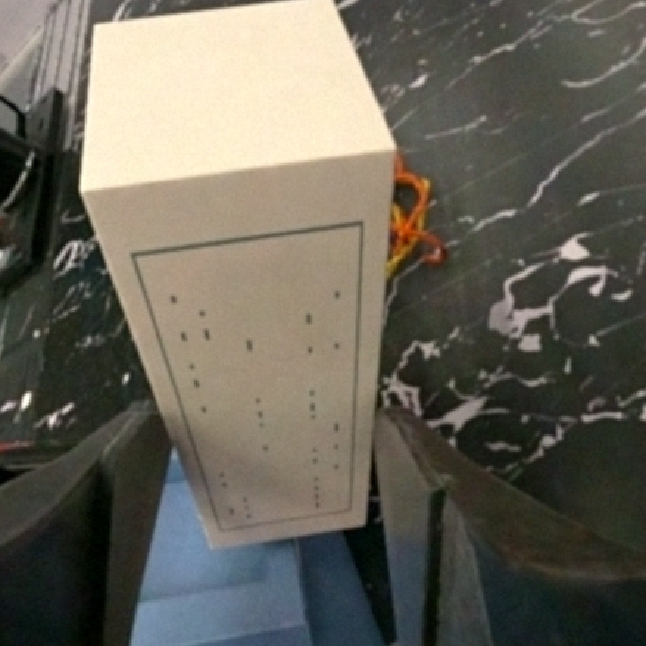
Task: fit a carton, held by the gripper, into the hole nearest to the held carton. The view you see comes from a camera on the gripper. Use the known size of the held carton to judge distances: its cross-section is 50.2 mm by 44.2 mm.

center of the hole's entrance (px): x=185, y=519
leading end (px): x=276, y=461
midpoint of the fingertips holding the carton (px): x=273, y=397
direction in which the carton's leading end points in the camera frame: [0.05, 0.62, 0.78]
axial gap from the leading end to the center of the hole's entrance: 14 mm
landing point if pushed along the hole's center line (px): x=283, y=490
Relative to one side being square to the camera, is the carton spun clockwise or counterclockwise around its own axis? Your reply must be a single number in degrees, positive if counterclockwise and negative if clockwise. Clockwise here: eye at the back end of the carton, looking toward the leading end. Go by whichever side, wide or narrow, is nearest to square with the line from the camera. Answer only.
1
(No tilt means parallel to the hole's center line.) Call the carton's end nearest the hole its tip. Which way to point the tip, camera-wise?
Toward the camera.
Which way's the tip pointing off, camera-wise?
Away from the camera.
